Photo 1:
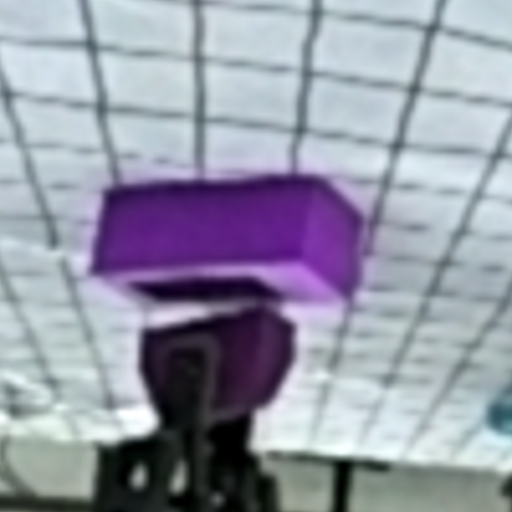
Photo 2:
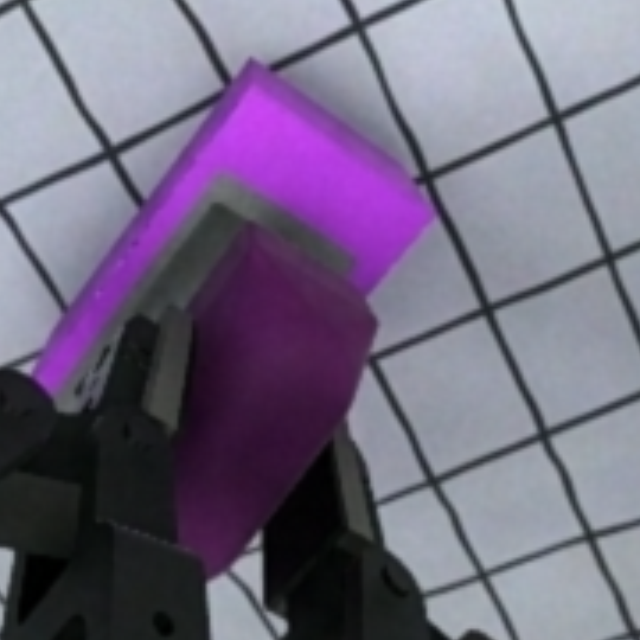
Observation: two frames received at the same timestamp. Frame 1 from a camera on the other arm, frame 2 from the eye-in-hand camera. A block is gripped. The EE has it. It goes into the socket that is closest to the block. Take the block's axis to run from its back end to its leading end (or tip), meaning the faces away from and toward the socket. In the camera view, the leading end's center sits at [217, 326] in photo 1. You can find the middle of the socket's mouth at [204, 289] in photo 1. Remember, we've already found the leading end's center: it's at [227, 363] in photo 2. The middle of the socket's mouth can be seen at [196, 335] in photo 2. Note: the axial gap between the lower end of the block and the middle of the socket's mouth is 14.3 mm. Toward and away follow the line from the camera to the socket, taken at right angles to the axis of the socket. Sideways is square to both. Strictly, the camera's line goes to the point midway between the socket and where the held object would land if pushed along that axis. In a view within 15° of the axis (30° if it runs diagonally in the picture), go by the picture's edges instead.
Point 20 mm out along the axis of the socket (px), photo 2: [189, 384]
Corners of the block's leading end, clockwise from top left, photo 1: [137, 328], [265, 303], [298, 324], [174, 347]
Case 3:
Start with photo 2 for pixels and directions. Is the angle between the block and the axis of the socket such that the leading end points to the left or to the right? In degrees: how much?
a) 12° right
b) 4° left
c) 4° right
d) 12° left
b
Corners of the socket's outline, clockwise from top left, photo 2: [216, 197], [330, 274], [177, 457], [69, 392]
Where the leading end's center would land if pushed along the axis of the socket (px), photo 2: [229, 329]
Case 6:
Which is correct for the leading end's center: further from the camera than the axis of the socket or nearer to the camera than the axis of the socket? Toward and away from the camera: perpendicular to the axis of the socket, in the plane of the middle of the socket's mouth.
Nearer
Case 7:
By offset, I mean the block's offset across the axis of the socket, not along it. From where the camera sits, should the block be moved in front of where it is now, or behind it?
behind
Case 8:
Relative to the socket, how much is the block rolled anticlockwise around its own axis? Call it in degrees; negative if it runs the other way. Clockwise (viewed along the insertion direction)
1
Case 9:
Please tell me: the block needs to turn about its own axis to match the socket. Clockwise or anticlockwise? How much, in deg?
Clockwise, 1°
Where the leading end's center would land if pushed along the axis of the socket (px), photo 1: [222, 292]
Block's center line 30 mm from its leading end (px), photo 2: [235, 441]
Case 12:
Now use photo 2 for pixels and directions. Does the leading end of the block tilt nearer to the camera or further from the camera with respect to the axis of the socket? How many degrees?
Further, 6°
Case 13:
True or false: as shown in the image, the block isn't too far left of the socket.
True
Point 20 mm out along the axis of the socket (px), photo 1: [197, 336]
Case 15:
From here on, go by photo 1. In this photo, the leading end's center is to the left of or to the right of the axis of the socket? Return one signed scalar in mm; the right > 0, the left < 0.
8
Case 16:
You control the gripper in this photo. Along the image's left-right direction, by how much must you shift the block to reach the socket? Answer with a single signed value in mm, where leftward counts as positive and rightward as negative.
+8 mm
